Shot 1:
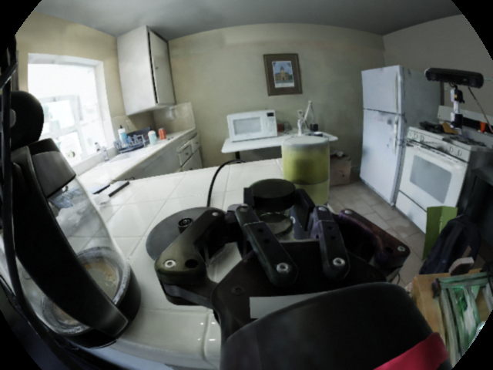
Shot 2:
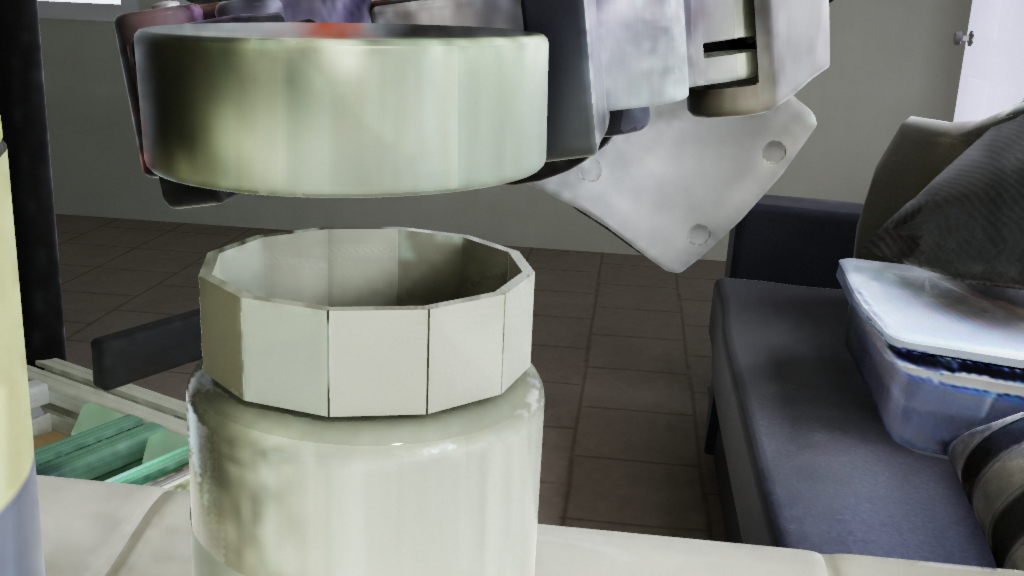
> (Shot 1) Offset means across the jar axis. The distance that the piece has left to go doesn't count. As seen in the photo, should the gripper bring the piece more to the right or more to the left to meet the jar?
It should bring it more to the left.
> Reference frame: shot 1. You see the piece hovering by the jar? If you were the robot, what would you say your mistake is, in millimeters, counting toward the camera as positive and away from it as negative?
-1.7 mm
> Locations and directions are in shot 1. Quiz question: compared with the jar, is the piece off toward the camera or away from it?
Away from it
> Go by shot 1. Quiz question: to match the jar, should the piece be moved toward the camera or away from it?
Toward it
